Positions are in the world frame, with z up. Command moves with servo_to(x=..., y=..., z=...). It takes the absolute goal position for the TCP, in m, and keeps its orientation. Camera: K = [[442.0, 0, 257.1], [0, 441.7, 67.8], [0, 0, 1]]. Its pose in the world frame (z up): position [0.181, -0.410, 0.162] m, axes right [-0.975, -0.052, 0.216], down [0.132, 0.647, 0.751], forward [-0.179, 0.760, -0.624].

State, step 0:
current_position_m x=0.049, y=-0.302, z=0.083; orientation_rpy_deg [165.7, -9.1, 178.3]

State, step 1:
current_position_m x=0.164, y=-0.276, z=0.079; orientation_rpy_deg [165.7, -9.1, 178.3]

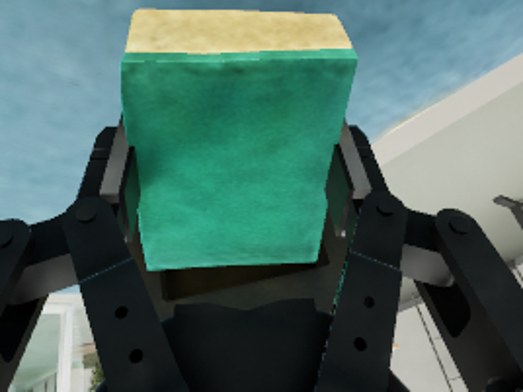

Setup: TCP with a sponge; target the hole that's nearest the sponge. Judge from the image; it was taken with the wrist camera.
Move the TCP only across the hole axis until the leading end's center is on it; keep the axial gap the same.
servo_to(x=0.160, y=-0.276, z=0.083)
